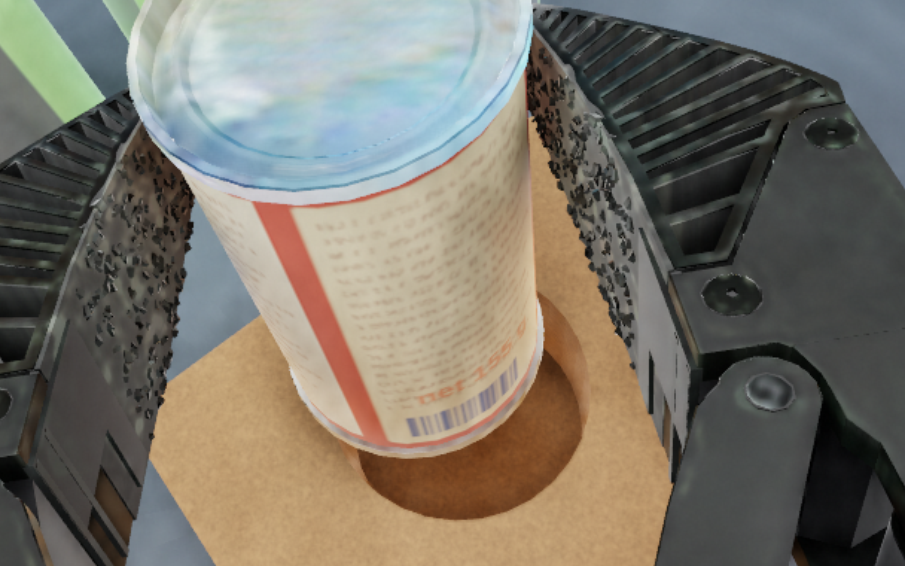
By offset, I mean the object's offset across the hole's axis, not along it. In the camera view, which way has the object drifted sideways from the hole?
To the left
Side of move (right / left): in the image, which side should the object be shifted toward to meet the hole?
Right
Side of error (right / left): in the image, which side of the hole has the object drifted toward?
Left
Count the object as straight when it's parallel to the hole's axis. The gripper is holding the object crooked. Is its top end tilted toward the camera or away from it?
away
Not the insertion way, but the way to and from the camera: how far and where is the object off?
10.6 mm too far from the camera
